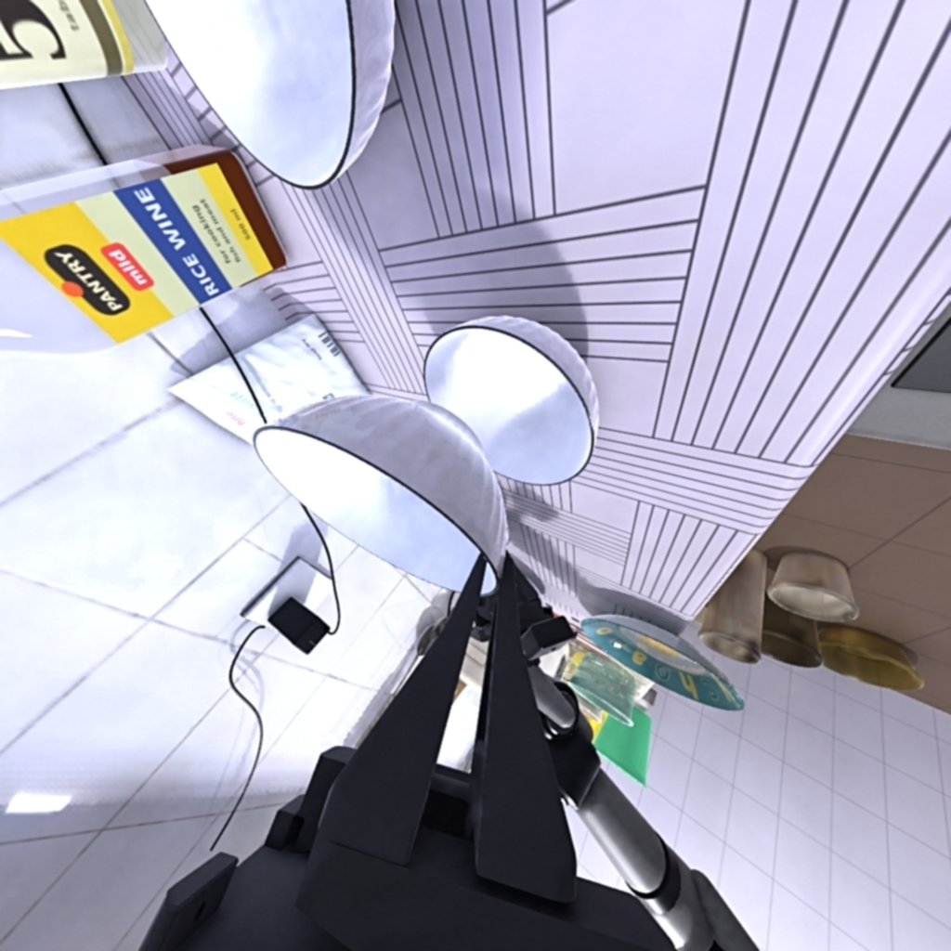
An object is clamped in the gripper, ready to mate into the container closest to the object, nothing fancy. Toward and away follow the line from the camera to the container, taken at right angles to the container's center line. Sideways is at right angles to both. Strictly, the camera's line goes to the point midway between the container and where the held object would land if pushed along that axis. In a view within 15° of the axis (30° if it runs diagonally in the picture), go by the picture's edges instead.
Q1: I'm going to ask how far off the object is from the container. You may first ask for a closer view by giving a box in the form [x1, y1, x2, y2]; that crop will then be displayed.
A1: [180, 130, 700, 650]
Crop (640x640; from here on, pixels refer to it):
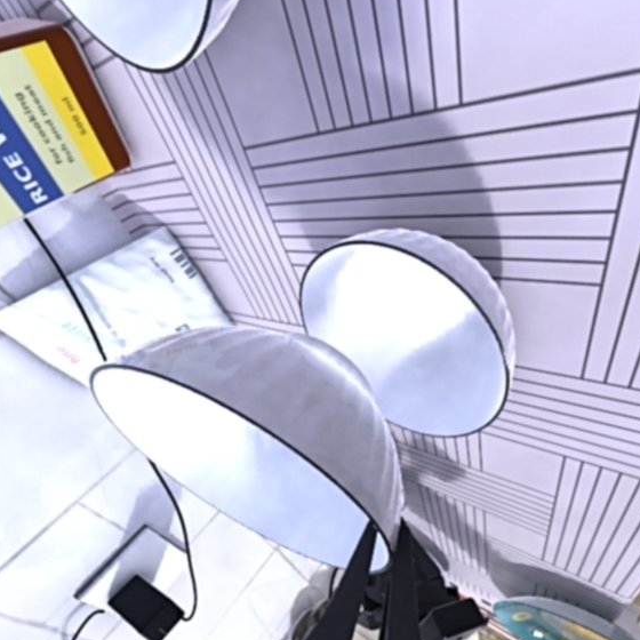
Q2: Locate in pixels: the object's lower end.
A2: (318, 384)
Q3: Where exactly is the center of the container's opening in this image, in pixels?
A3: (392, 357)
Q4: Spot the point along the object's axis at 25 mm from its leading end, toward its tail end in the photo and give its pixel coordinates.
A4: (287, 427)
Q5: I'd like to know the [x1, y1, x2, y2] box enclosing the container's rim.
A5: [301, 244, 505, 435]
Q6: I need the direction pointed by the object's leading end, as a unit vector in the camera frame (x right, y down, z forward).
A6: [0.43, -0.74, 0.52]
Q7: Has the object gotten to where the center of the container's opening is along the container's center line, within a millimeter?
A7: no
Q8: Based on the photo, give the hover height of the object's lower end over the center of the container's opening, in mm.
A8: 41 mm
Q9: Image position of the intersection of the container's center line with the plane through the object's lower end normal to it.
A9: (345, 414)
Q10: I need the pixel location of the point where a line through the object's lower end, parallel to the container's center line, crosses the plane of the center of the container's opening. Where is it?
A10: (369, 328)
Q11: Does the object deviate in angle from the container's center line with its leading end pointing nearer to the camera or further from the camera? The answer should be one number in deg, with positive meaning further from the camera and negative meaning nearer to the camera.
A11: 6
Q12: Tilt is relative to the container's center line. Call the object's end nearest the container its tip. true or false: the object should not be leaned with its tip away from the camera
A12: true
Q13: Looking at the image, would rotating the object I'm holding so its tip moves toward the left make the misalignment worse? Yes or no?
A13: Yes
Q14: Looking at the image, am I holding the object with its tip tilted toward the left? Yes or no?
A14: Yes
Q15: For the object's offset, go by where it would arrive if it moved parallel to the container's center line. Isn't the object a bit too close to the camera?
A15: Yes
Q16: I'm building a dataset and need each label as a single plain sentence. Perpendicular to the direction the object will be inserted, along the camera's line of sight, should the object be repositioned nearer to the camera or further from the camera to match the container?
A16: It should be repositioned further from the camera.
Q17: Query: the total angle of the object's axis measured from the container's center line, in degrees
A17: 8 degrees
